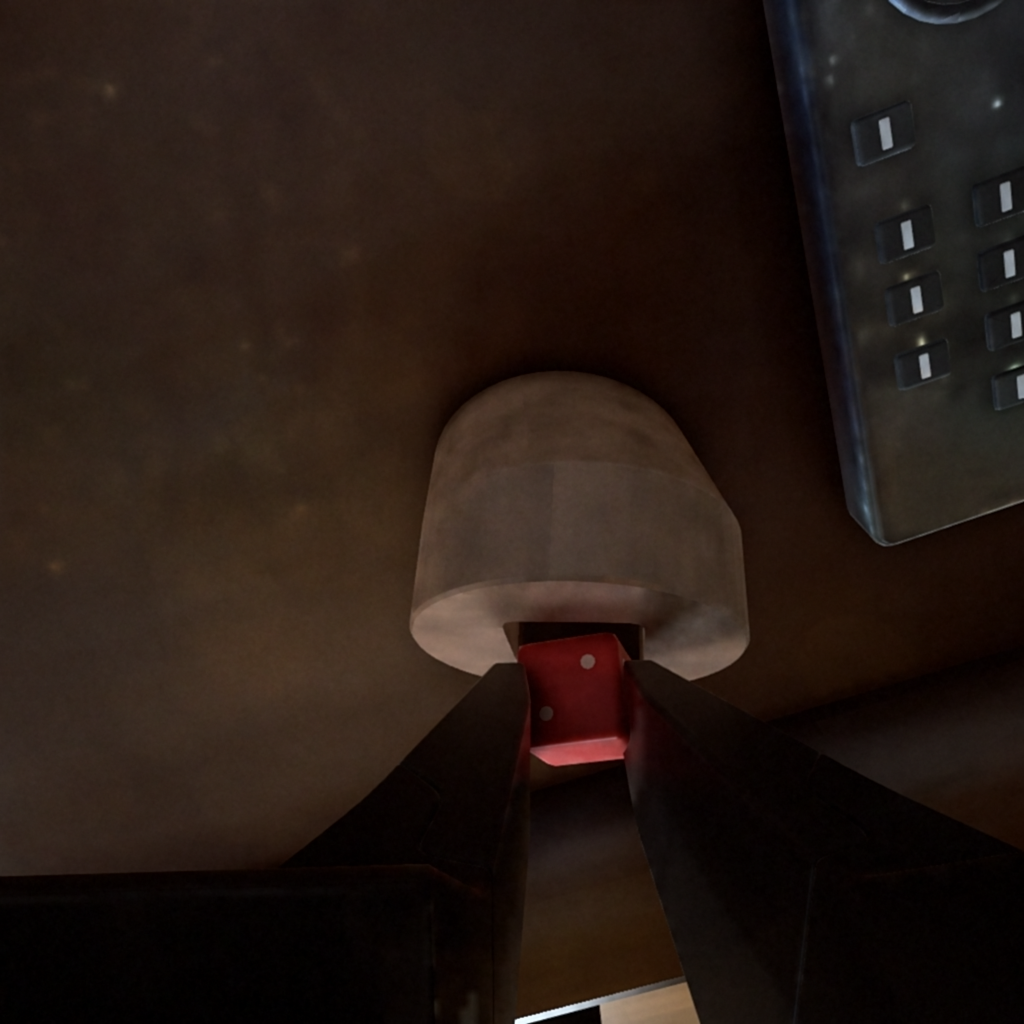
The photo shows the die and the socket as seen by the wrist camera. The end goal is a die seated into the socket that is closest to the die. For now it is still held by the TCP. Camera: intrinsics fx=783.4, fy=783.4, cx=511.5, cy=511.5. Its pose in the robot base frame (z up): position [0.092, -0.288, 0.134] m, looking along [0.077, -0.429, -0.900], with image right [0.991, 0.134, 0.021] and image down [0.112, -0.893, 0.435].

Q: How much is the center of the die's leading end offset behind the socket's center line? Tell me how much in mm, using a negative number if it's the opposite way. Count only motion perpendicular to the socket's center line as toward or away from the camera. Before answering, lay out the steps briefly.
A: Leading end at [576, 650], socket at [576, 645]
Gap along the axis ≈ 0.9 mm
Pushed straight in, it lands at [576, 644]
Its miss has a component of 1.0 px toward the viewer
Scale that way ≈ 2.28 px/mm
Offset = 1.0 / 2.28 = 0.4 mm
Final answer: -0.4
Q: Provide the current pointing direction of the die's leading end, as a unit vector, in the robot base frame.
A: [-0.10, 0.57, -0.82]
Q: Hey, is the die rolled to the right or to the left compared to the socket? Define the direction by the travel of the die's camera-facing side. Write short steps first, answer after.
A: Across its leading end, its midline runs from [528, 657] to [625, 643]
Matched to the socket, that would run from [526, 655] to [626, 646]
So it's rolled about 10° to the left
Final answer: Left
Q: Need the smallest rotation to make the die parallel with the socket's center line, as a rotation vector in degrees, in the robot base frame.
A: [2, -5, -4]
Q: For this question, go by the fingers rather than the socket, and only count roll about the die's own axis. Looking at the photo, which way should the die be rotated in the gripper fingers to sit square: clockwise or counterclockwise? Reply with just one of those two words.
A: clockwise
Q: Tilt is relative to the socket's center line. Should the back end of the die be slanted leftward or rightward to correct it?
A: It should be slanted leftward.
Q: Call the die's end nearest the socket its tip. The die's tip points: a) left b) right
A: a
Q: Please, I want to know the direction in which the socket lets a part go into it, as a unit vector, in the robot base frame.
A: [0.00, 0.60, -0.80]
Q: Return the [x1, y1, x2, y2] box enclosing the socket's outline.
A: [499, 621, 645, 667]
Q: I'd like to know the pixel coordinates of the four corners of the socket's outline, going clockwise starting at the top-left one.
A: [499, 621], [645, 622], [643, 667], [518, 664]
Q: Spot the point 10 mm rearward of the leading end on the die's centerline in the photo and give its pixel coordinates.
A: [582, 722]
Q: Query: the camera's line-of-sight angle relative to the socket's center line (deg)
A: 72
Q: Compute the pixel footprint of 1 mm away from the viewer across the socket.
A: 2.3
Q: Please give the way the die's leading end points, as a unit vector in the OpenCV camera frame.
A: [-0.04, -0.87, 0.48]
